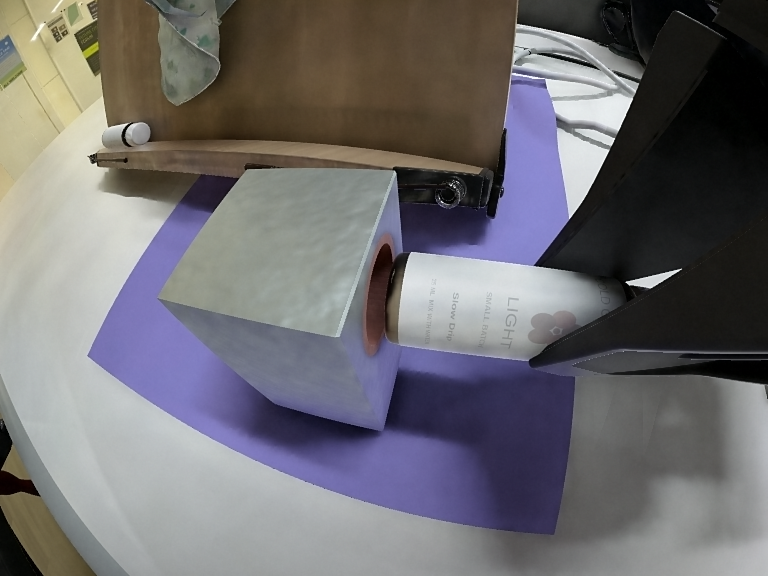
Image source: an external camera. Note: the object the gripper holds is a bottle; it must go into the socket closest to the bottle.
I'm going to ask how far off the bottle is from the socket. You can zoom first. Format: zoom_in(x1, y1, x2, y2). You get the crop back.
zoom_in(330, 120, 660, 450)
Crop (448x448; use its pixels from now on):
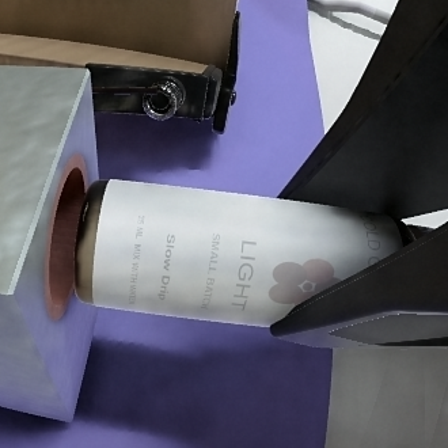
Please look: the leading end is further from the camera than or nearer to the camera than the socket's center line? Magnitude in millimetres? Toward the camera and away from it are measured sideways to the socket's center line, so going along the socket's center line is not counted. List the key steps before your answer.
Leading end at (84, 240), socket at (69, 237)
Gap along the axis ≈ 1.8 mm
Pushed straight in, it lands at (75, 239)
Its miss has a component of 6.0 px further from the camera
Scale that way ≈ 1.12 px/mm
Offset = 6.0 / 1.12 = 5.4 mm
Answer: 5.4 mm further
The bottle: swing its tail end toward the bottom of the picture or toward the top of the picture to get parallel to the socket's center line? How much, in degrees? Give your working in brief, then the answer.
Leading end at (84, 240)
50 mm back along its center line: (340, 270)
If it were straight, that would be at (341, 275)
The difference has a component of 4.2 px toward the top of the picture
At about 5.27 px/mm, that's 4.2 / 5.27 = 0.8 mm
Its tail end leans asin(0.8 / 50) = 1° that way, so its leading end points toward the bottom of the picture
Answer: 1 deg down
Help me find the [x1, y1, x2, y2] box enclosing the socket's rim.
[49, 167, 85, 306]
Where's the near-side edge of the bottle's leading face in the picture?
(73, 238)
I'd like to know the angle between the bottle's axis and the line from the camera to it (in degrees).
81
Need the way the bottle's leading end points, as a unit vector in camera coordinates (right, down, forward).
[-0.97, -0.12, 0.19]
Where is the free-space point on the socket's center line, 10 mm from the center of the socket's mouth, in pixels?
(124, 245)
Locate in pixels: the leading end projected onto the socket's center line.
(79, 238)
